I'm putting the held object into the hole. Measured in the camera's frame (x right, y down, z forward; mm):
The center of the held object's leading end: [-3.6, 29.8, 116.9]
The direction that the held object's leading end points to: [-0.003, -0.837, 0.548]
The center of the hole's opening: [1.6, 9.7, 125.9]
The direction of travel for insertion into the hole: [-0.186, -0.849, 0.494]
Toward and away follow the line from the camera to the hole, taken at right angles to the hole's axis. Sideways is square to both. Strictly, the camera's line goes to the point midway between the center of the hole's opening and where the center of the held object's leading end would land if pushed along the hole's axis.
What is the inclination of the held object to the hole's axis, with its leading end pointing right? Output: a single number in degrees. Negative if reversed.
10
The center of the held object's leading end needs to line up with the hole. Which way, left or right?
right
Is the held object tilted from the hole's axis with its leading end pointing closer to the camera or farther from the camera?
farther
